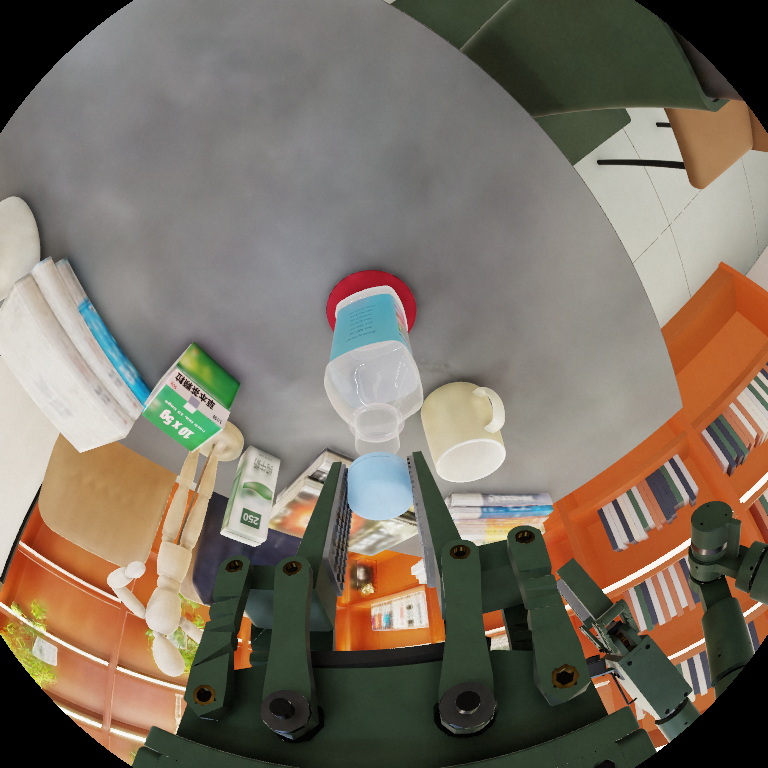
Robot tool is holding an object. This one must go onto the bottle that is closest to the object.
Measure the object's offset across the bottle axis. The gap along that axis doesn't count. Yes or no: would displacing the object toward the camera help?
No

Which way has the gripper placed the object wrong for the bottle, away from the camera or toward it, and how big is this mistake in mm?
Toward the camera, 3.6 mm.

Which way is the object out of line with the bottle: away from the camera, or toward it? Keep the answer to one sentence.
It is out of line toward the camera.

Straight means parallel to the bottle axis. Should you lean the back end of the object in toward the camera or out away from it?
away

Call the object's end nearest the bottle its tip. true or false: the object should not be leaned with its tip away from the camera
true

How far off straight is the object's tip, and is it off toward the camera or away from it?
9.1°, away from the camera
